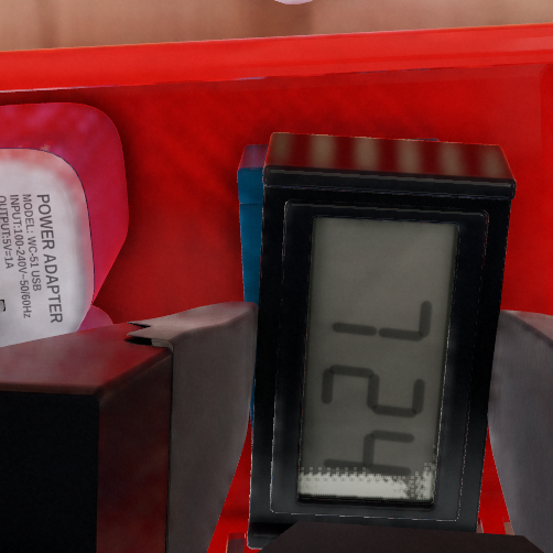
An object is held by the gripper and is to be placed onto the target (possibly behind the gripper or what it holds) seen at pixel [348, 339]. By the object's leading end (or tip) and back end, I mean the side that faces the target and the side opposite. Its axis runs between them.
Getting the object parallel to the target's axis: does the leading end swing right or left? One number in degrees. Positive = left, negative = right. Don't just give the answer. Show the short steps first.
Leading end at (373, 321)
10 mm back along its center line: (375, 356)
If it were straight, that would be at (376, 352)
The difference has a component of 1.3 px left
At about 7.11 px/mm, that's 1.3 / 7.11 = 0.2 mm
Its back end leans asin(0.2 / 10) = 1° that way, so its leading end points right
Answer: 1
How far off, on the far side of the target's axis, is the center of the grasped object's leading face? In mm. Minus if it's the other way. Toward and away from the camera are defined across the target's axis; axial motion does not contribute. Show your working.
Leading end at (373, 321), target at (348, 339)
Gap along the axis ≈ 11.7 mm
Pushed straight on, it lands at (370, 289)
Its miss has a component of 48.8 px closer to the camera
Scale that way ≈ 5.8 px/mm
Offset = 48.8 / 5.8 = 8.4 mm
Answer: -8.4
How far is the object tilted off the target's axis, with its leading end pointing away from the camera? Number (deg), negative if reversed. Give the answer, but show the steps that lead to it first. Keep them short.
Leading end at (373, 321)
10 mm back along its center line: (375, 356)
If it were straight, that would be at (376, 352)
The difference has a component of 3.8 px farther from the camera
At about 6.58 px/mm, that's 3.8 / 6.58 = 0.6 mm
Its back end leans asin(0.6 / 10) = 3° that way, so its leading end points closer to the camera
Answer: -3
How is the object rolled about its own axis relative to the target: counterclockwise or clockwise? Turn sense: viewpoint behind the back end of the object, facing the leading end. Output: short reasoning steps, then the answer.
Across its leading end, its midline runs from (262, 315) to (483, 326)
Matched to the target, that would run from (262, 324) to (484, 317)
So it's rolled about 5° clockwise
Answer: Clockwise
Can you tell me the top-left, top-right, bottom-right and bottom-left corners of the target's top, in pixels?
(234, 168), (449, 160), (454, 498), (253, 507)
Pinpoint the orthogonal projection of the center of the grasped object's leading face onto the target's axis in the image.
(349, 374)
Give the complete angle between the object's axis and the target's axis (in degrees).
3
